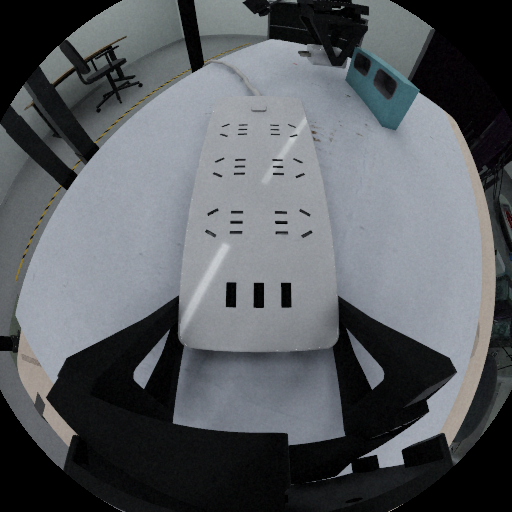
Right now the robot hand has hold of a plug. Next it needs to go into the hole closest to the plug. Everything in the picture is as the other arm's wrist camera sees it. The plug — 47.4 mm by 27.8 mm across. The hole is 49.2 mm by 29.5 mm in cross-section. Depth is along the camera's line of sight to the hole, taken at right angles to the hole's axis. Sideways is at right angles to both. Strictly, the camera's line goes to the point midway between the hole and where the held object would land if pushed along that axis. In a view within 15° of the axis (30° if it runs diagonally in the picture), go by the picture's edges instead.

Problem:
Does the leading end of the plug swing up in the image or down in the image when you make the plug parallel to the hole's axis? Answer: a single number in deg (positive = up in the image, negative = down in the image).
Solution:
-4
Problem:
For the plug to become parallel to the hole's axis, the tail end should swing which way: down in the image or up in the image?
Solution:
Up
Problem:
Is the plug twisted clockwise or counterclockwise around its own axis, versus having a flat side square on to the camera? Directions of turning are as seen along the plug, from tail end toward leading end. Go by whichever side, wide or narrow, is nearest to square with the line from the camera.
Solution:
Clockwise
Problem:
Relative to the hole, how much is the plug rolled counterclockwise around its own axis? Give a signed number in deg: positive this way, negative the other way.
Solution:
1
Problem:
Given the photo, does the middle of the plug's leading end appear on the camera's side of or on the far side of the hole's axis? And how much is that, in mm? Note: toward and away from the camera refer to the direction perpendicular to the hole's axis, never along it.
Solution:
Unclear from this view: somewhere between 2.0 mm to the camera's side and 11.0 mm to the far side. I'd look again from closer, or from another side.
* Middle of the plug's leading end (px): (342, 58)
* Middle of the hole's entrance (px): (361, 63)
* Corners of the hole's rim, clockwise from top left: (357, 51), (371, 61), (365, 77), (352, 66)
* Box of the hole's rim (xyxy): [352, 51, 371, 77]
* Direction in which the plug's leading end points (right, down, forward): [1.00, -0.05, -0.07]
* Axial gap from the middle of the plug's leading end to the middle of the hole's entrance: 30.8 mm
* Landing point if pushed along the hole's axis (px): (360, 62)
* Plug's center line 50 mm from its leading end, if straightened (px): (309, 51)
